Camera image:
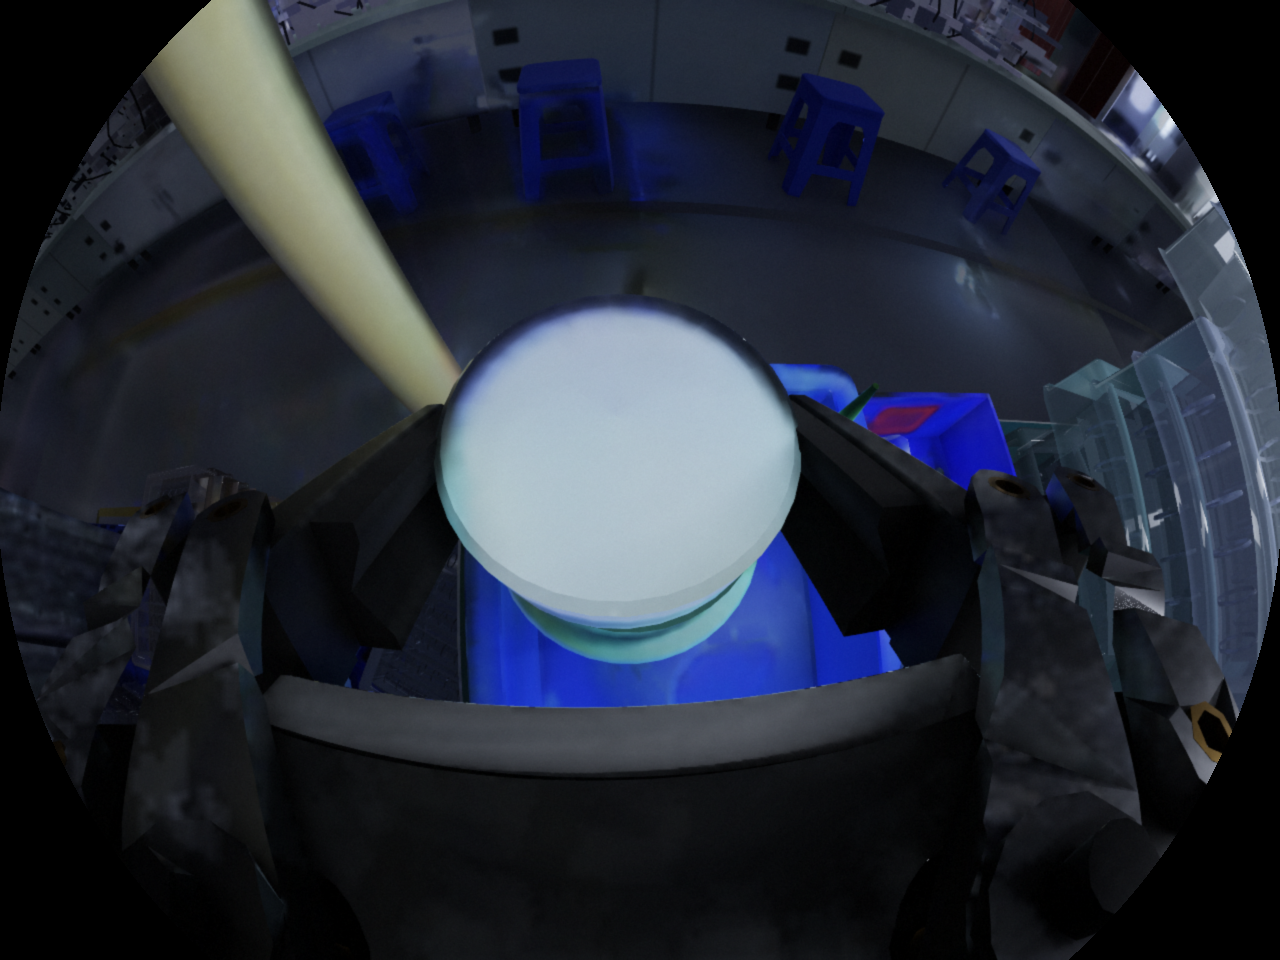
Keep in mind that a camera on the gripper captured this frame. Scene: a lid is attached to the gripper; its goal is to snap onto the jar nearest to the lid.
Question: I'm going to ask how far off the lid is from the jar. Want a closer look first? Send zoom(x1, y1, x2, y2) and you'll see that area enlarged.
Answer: zoom(380, 230, 840, 690)
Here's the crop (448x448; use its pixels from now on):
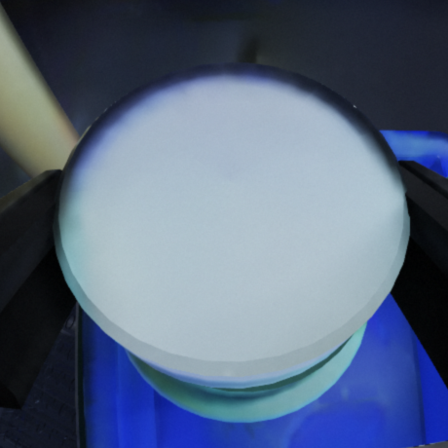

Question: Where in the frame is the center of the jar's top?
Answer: (244, 255)

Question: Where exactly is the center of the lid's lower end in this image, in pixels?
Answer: (231, 231)

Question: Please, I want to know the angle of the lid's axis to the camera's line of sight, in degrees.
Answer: 27

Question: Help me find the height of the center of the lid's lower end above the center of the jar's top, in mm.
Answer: 5.6

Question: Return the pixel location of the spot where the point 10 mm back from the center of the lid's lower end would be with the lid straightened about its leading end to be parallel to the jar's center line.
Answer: (231, 213)

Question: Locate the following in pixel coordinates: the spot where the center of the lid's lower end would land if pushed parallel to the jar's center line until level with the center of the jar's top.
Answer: (232, 239)

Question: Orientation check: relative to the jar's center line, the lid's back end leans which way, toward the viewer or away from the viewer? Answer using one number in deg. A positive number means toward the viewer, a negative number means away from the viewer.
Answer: -7

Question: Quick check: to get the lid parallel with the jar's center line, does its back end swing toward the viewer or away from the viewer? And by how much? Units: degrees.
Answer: 7° toward

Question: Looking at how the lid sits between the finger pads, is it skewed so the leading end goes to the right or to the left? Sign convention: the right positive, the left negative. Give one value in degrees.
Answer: 0

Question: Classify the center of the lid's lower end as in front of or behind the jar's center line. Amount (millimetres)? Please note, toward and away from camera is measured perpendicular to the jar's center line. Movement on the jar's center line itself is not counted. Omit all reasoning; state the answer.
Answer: 3.7 mm behind

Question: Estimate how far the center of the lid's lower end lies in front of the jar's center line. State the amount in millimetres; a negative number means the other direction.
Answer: -3.7

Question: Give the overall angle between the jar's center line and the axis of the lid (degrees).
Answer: 7
